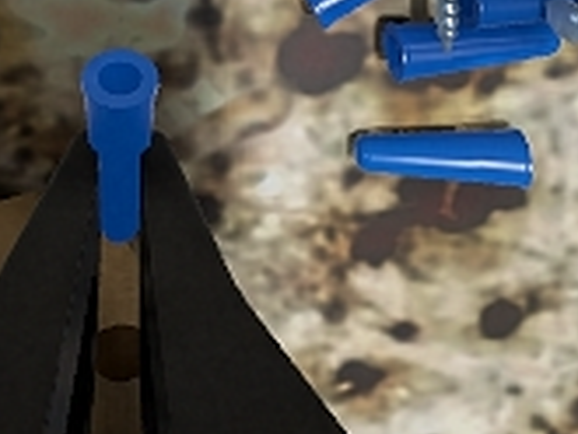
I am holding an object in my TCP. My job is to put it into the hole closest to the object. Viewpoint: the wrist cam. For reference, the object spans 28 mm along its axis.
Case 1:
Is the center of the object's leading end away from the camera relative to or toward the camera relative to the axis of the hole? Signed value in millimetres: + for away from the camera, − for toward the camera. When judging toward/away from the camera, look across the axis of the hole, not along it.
3.0

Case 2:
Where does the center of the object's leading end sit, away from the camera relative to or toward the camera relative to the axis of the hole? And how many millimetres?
Away, 3.0 mm

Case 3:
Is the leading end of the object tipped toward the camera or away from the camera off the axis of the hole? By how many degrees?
Away, 14°

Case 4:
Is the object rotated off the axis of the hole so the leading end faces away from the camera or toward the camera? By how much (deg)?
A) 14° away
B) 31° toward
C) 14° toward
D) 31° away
A
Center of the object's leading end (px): (119, 229)
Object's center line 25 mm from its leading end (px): (120, 95)
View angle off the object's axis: 35°
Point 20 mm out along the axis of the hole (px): (121, 224)
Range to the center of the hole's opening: 13.0 cm
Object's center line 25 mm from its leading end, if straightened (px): (120, 62)
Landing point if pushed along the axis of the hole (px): (119, 332)
